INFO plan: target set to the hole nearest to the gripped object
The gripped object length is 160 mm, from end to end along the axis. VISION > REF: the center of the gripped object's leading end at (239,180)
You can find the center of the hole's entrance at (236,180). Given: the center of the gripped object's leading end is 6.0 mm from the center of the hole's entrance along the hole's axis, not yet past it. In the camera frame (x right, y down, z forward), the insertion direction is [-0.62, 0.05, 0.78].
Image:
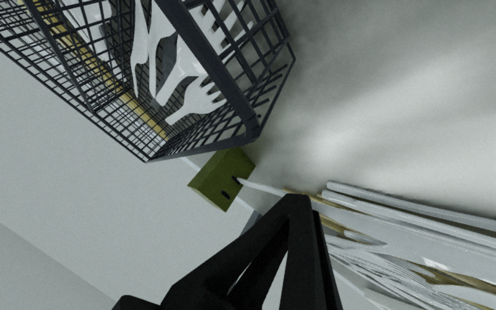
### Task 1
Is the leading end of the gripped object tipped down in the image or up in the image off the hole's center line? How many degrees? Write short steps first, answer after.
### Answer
Leading end at (239,180)
50 mm back along its center line: (272,192)
If it were straight, that would be at (276,186)
The difference has a component of 6.8 px down in the image
At about 1.33 px/mm, that's 6.8 / 1.33 = 5.1 mm
Its back end leans asin(5.1 / 50) = 6° that way, so its leading end points up in the image
So: 6° up
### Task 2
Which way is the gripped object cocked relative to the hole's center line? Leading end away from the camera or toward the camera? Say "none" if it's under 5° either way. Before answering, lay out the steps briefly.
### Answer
Leading end at (239,180)
50 mm back along its center line: (272,192)
If it were straight, that would be at (276,186)
The difference has a component of 2.4 px toward the camera
At about 0.87 px/mm, that's 2.4 / 0.87 = 2.8 mm
Its back end leans asin(2.8 / 50) = 3° that way, so its leading end points away from the camera
So: none
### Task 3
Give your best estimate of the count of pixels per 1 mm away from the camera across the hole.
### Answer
0.8
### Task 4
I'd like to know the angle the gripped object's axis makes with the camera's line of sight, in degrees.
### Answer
33
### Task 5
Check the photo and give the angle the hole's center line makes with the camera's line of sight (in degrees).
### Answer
34
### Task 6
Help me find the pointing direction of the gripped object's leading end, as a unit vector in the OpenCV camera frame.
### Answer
[-0.56, -0.04, 0.83]
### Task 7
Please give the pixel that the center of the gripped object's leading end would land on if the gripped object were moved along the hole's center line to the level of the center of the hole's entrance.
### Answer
(235,180)
